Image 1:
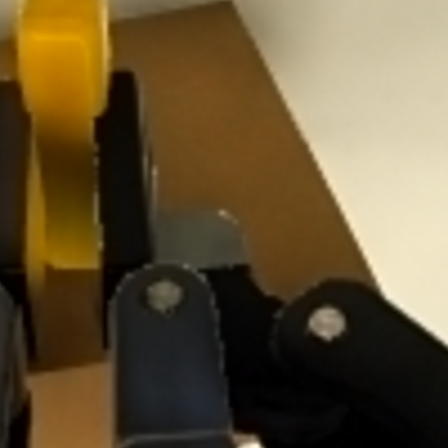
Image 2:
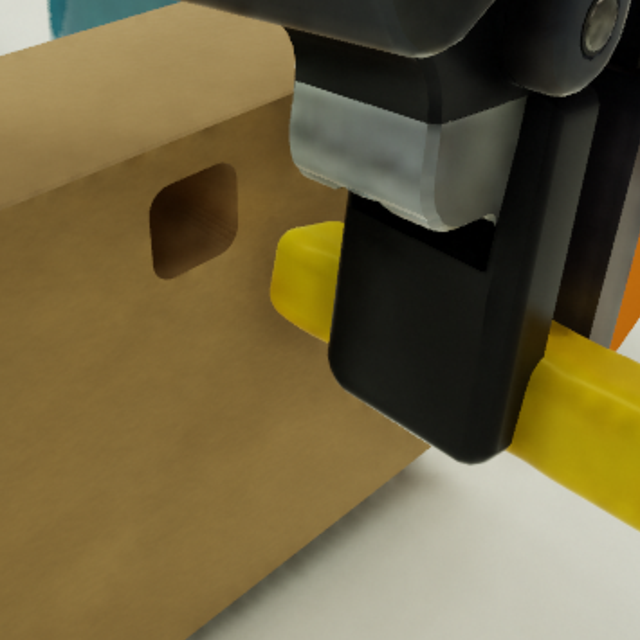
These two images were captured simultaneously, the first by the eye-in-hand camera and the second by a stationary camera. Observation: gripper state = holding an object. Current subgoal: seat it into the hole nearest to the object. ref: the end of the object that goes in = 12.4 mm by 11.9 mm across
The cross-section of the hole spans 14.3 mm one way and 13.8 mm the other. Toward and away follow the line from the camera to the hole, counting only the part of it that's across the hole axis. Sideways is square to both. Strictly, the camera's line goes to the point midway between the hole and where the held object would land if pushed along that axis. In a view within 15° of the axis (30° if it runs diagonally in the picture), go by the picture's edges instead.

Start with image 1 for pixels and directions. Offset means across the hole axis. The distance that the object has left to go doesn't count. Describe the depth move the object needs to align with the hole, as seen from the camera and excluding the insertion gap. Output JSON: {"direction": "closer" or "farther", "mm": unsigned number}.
{"direction": "closer", "mm": 4}
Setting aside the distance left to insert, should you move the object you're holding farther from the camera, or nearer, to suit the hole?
Nearer
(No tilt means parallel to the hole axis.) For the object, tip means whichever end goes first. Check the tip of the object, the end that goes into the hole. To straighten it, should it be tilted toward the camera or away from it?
Toward the camera
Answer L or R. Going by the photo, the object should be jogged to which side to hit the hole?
R
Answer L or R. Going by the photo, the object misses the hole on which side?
L
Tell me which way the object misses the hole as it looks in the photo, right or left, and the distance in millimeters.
Left, 8 millimeters
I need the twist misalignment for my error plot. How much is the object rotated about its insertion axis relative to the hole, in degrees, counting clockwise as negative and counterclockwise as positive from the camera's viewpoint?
-14°
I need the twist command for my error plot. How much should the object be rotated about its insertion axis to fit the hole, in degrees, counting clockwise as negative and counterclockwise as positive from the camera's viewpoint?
14°
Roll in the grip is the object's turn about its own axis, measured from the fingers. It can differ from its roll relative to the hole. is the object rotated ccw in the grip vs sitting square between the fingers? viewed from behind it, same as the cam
no
